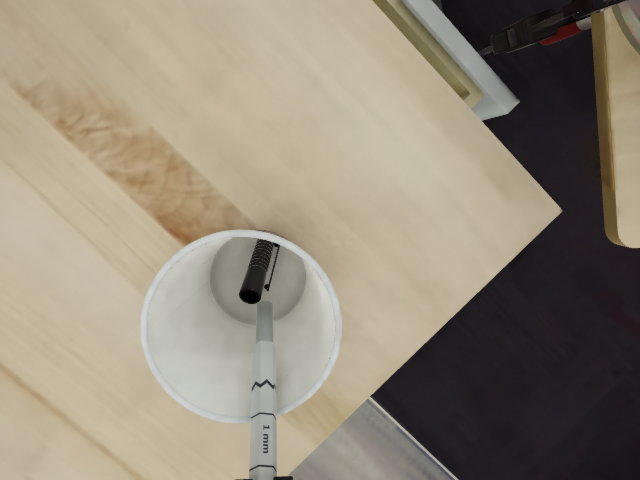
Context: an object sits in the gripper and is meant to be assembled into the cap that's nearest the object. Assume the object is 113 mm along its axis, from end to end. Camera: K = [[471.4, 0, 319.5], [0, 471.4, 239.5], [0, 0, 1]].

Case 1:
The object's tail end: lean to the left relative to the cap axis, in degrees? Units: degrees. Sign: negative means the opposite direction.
-10
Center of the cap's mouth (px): [249, 296]
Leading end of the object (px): [264, 306]
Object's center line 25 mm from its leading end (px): [264, 344]
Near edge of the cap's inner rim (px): [251, 290]
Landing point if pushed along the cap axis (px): [267, 297]
